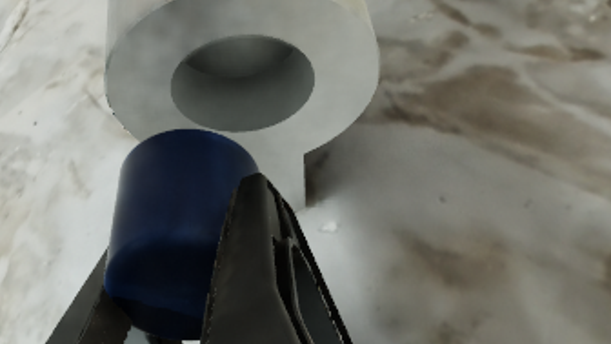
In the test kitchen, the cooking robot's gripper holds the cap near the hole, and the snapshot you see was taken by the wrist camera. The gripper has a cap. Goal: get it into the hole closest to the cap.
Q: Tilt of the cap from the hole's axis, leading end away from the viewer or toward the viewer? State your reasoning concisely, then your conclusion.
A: If it were straight, the cap would be seen about 55° from end-on
It's seen about 44° from end-on
Its tail end leans 55 - 44 = 11° toward the viewer, so its leading end points away from the viewer
Final answer: Away
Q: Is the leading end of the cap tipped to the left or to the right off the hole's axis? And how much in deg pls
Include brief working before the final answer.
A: Leading end at [190, 182]
20 mm back along its center line: [185, 268]
If it were straight, that would be at [194, 281]
The difference has a component of 7.0 px to the left
At about 6.07 px/mm, that's 7.0 / 6.07 = 1.2 mm
Its tail end leans asin(1.2 / 20) = 3° that way, so its leading end points to the right
Final answer: Right, 3°
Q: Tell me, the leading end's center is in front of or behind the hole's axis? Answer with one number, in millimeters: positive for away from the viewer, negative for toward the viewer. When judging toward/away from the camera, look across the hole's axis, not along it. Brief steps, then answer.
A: Leading end at [190, 182], hole at [242, 86]
Gap along the axis ≈ 15.6 mm
Pushed straight in, it lands at [187, 117]
Its miss has a component of 26.1 px away from the viewer
Scale that way ≈ 3.38 px/mm
Offset = 26.1 / 3.38 = 7.7 mm
Final answer: 7.7
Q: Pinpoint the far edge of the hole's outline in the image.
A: [244, 132]
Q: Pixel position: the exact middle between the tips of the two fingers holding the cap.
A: [197, 225]
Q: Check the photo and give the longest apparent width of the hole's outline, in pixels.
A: 145 px
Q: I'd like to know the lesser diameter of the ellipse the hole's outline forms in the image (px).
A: 96 px
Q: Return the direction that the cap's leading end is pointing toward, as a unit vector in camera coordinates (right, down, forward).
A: [0.03, -0.57, 0.82]
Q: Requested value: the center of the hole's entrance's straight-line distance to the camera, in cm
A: 14.9 cm
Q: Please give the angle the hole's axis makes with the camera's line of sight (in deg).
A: 48°
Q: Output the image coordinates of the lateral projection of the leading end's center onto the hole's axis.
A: [250, 152]
